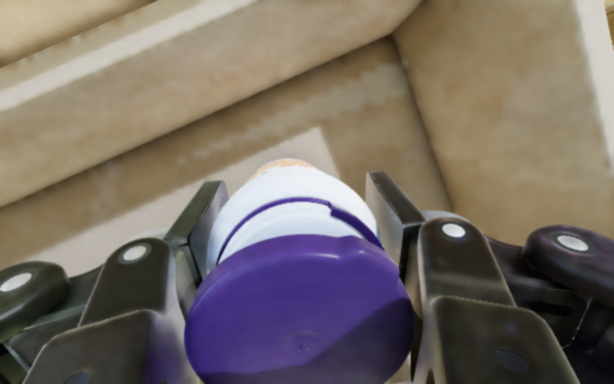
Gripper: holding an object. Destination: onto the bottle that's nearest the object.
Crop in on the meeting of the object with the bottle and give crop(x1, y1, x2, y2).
crop(150, 54, 480, 384)
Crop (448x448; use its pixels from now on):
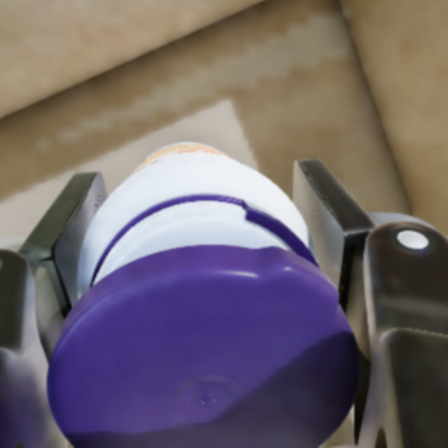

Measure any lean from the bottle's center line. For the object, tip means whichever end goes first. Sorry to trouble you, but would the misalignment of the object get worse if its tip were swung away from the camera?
No

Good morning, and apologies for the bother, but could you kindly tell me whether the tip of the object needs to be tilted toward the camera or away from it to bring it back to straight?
Away

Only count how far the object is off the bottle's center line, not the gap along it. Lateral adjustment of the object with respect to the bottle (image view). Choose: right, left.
Right

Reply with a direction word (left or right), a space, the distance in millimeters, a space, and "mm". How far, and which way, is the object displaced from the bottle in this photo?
left 0.7 mm

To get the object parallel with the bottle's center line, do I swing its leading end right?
No

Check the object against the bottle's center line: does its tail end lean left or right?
Left

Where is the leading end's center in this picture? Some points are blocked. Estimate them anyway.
x=209, y=363

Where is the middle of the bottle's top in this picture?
x=208, y=332

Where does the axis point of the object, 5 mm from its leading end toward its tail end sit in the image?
x=211, y=398

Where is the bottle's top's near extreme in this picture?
x=191, y=221

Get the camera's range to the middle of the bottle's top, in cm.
6.1 cm

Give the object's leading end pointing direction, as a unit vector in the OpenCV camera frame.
[-0.07, -0.41, 0.91]

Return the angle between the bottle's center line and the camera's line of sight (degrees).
31

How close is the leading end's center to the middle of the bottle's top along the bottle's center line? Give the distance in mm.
7.6 mm

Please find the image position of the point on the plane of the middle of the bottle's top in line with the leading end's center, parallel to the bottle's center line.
x=204, y=332

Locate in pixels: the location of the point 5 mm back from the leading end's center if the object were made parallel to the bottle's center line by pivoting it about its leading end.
x=212, y=389

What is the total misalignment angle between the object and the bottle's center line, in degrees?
15
